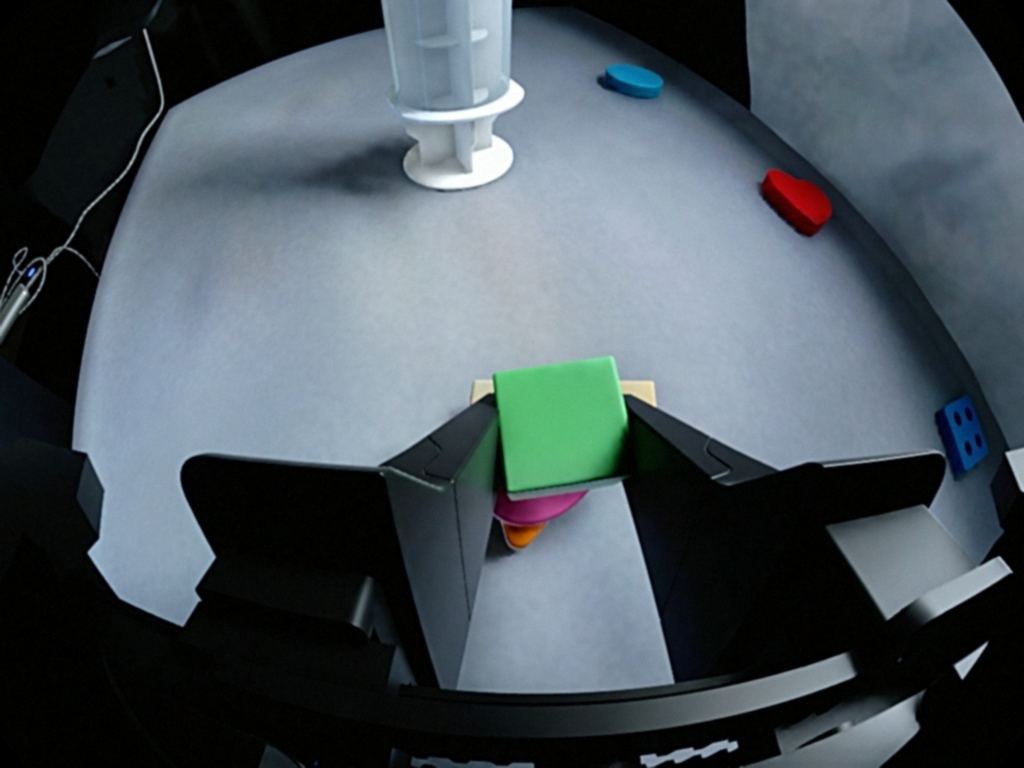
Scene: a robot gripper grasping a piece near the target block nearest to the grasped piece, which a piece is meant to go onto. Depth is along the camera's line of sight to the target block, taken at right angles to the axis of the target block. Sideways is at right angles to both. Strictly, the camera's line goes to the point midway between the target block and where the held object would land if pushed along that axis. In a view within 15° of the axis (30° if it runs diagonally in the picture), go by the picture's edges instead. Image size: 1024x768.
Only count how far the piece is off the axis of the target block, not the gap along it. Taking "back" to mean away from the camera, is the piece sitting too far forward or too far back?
too far forward
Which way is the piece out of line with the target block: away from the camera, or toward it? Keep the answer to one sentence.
It is out of line toward the camera.
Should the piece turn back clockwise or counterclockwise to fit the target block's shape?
clockwise
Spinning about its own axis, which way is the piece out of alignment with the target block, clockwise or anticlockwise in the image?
It's out anticlockwise.
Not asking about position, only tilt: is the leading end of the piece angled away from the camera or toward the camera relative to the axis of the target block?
away
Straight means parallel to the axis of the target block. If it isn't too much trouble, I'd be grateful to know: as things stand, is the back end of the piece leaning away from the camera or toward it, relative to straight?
Toward
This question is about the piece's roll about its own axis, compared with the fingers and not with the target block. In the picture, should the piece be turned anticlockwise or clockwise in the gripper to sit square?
clockwise
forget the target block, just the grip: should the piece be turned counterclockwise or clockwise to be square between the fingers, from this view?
clockwise
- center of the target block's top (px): (565, 412)
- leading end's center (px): (555, 444)
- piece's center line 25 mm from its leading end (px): (562, 422)
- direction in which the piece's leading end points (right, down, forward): [0.04, 0.33, 0.94]
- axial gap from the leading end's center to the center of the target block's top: 3.7 mm
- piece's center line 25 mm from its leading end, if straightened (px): (568, 409)
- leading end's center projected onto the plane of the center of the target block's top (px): (554, 448)
